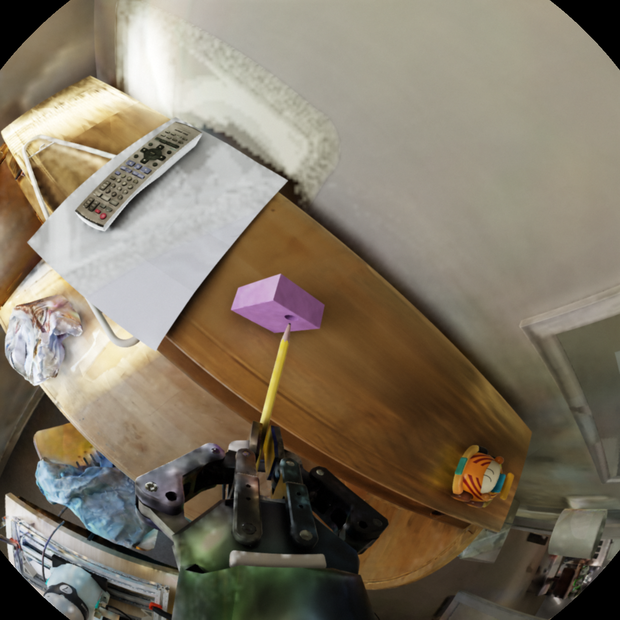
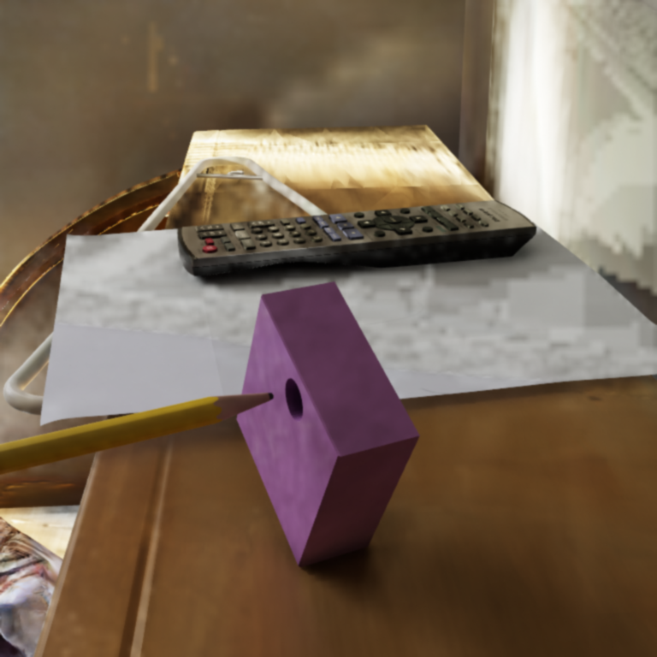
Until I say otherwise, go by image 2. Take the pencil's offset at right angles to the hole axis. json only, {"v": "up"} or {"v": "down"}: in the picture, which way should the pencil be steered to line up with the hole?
{"v": "down"}
